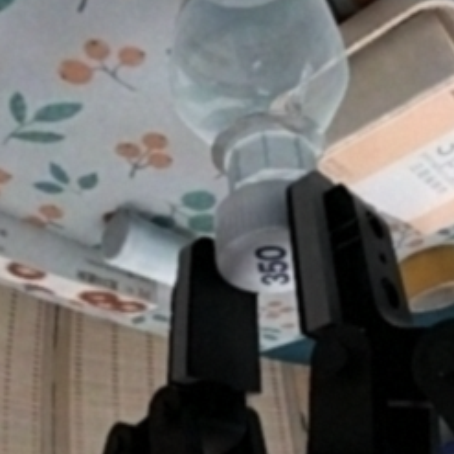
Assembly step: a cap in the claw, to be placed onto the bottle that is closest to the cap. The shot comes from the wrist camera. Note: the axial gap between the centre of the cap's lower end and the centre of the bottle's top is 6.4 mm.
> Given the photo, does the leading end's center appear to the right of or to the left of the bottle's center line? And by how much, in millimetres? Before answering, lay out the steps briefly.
Leading end at (272,217), bottle at (275,194)
Gap along the axis ≈ 6.4 mm
Pushed straight on, it lands at (269,196)
Its miss has a component of 6.7 px to the left
Scale that way ≈ 3.8 px/mm
Offset = 6.7 / 3.8 = 1.8 mm
Answer: Left, 1.8 mm
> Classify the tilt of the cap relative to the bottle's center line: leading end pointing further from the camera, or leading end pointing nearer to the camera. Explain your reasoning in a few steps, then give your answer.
Leading end at (272,217)
10 mm back along its center line: (276,249)
If it were straight, that would be at (277,251)
The difference has a component of 2.1 px nearer to the camera
At about 1.82 px/mm, that's 2.1 / 1.82 = 1.2 mm
Its rear end leans asin(1.2 / 10) = 7° that way, so its leading end points further from the camera
Answer: Further
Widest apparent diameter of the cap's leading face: 115 px
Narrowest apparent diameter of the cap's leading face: 70 px
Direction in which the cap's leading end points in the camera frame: [-0.17, -0.69, 0.70]
